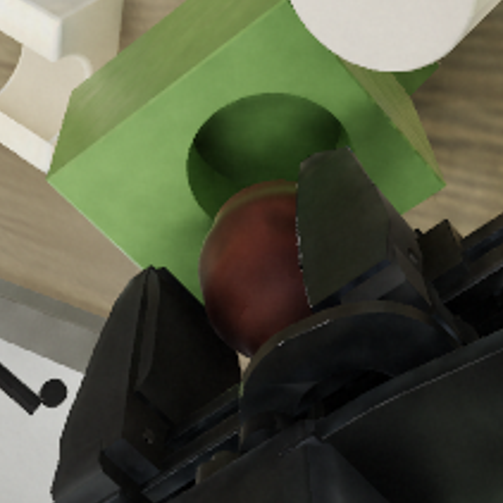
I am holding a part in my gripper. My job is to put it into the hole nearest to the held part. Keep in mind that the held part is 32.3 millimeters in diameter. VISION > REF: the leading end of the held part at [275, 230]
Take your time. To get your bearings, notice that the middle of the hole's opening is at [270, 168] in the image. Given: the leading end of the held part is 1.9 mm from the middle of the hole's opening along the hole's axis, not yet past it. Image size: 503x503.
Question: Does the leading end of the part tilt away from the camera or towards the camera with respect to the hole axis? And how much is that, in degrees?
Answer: towards, 5.7°

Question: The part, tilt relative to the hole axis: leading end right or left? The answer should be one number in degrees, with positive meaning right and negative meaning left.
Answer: -3.9

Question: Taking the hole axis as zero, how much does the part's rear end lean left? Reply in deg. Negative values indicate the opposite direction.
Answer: -3.9

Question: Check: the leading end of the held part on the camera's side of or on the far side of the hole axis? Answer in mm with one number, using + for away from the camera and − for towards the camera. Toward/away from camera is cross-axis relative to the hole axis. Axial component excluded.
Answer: 13

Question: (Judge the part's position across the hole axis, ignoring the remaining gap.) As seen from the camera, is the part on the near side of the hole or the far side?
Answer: far

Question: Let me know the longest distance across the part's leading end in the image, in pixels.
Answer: 130 px

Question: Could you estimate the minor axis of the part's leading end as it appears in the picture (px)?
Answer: 100 px

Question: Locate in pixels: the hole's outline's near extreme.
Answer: [263, 93]

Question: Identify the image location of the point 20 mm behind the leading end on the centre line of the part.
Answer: [289, 300]

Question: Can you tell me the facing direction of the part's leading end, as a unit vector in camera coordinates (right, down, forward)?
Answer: [-0.08, -0.55, 0.83]

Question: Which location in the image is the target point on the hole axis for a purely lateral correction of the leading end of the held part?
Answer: [271, 173]

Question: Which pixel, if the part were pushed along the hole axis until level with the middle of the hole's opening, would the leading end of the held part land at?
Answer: [274, 225]

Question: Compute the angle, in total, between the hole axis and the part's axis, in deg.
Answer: 6.9°
